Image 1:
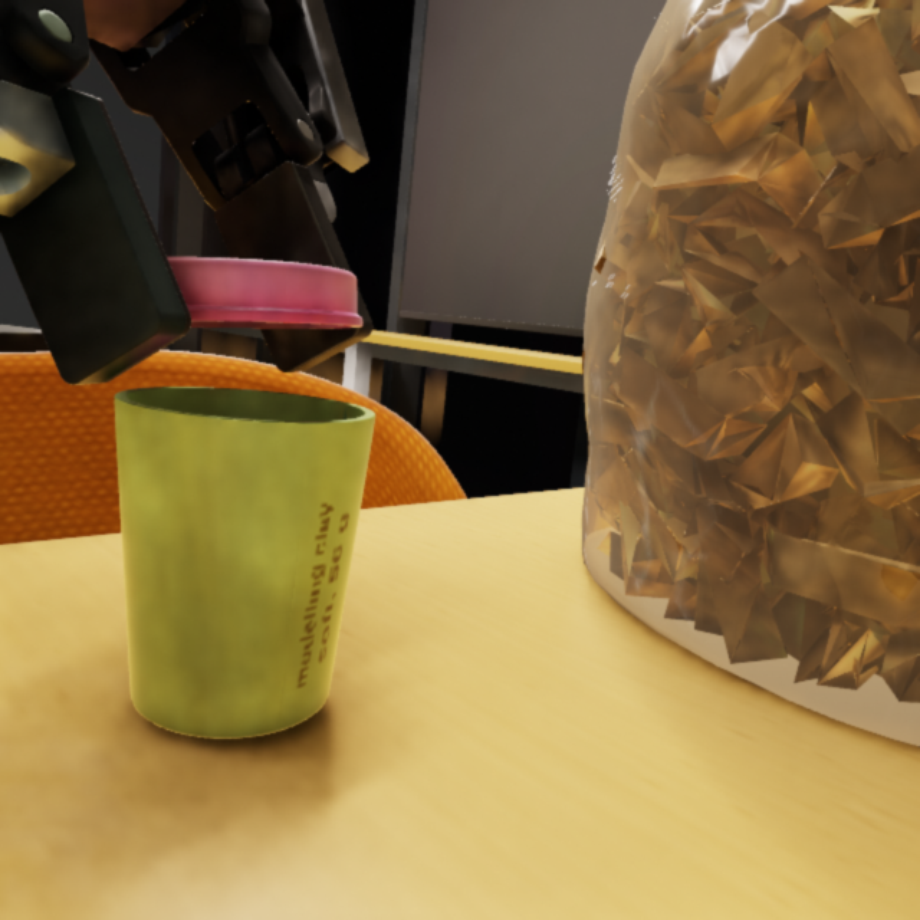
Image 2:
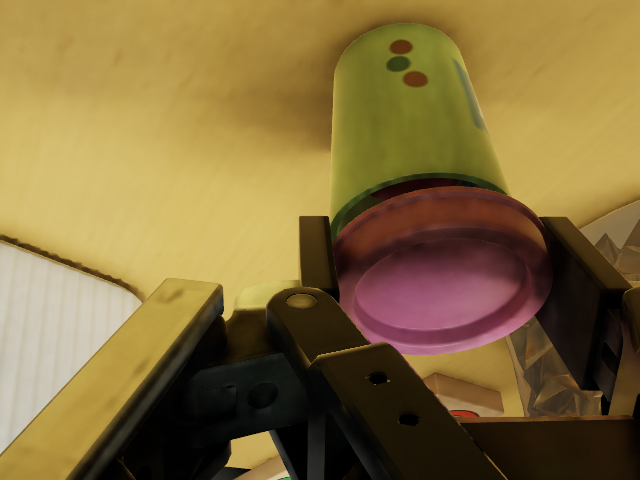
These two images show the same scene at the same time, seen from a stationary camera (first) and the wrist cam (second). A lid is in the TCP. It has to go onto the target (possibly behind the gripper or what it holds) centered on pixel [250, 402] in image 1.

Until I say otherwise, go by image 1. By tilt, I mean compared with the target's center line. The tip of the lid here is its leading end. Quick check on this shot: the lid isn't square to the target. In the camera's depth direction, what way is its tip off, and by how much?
Toward the camera, 3.3°
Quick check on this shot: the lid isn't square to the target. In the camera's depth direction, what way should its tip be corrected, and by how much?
Away from the camera, 3.3°
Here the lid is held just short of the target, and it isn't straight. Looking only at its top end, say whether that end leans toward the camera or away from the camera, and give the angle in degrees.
Away from the camera, 3.3°
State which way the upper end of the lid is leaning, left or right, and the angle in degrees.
Left, 4.6 degrees
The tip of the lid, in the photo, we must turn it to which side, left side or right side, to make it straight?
left
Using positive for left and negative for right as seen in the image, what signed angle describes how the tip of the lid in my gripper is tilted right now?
-4.6°
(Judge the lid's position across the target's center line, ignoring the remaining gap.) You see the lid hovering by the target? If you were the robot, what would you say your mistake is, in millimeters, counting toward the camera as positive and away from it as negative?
-4 mm
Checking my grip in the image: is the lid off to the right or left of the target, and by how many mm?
Left, 5 mm
